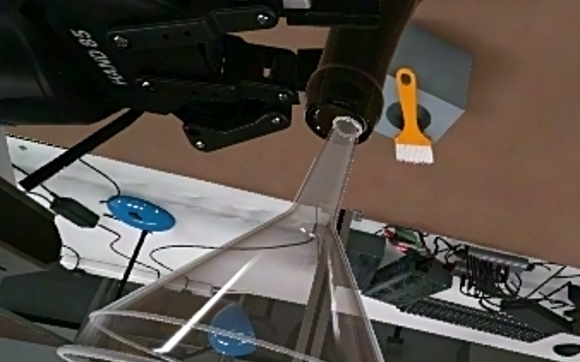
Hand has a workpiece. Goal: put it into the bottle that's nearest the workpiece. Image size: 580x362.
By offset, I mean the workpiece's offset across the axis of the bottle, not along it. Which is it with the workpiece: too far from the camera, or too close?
Too close to the camera, 3.5 mm.
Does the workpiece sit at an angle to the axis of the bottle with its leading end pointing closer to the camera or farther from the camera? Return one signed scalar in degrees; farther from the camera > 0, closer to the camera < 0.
0
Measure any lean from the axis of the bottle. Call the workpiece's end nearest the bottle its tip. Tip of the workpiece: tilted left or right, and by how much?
Right by 5°
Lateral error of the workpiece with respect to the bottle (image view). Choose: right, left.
Right
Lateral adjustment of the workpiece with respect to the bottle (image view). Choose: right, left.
Left
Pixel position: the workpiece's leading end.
(347, 125)
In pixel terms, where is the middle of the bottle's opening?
(338, 124)
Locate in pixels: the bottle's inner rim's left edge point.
(314, 117)
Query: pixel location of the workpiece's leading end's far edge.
(345, 134)
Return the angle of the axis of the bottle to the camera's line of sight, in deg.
53°
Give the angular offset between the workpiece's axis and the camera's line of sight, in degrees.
53°
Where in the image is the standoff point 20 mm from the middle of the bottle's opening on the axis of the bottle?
(327, 164)
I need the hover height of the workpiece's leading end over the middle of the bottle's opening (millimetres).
1.7 mm
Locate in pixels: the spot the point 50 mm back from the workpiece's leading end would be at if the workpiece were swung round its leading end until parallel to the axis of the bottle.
(318, 234)
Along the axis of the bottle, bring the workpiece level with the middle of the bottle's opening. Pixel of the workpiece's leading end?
(348, 122)
